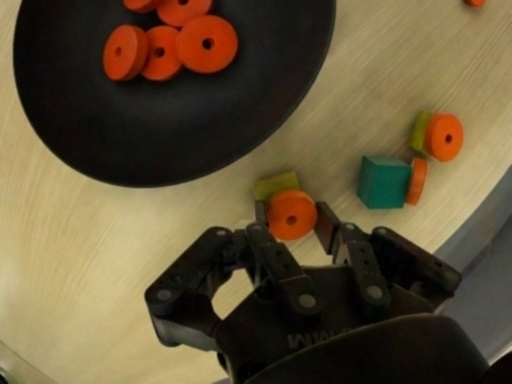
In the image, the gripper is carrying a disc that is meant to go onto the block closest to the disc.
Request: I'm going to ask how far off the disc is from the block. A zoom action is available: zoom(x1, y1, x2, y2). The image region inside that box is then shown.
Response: zoom(220, 140, 350, 270)
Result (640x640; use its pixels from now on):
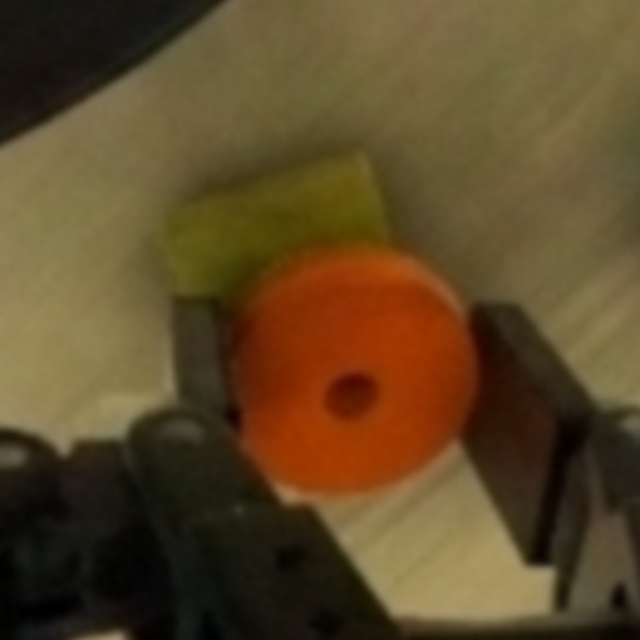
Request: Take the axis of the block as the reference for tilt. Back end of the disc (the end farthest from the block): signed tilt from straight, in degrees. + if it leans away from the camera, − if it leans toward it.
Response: 5°
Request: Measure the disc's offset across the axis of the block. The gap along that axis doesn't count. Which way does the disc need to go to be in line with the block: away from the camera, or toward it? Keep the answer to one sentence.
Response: It needs to go toward the camera.
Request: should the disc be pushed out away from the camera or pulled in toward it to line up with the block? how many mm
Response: pulled in toward the camera, 8.4 mm
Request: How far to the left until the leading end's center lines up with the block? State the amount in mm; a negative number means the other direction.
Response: +4.0
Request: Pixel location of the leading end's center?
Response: x=340, y=355
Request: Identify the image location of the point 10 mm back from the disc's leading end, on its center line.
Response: x=351, y=394
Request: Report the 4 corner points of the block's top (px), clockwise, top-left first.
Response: x=157, y=243, x=373, y=172, x=426, y=354, x=225, y=418
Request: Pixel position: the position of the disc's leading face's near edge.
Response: x=311, y=246
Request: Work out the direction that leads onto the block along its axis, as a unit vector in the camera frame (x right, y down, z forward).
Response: [-0.02, -0.40, 0.92]
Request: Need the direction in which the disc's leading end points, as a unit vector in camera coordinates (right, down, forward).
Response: [-0.04, -0.47, 0.88]
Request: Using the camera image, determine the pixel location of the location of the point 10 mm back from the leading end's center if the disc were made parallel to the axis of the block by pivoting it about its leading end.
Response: x=350, y=389
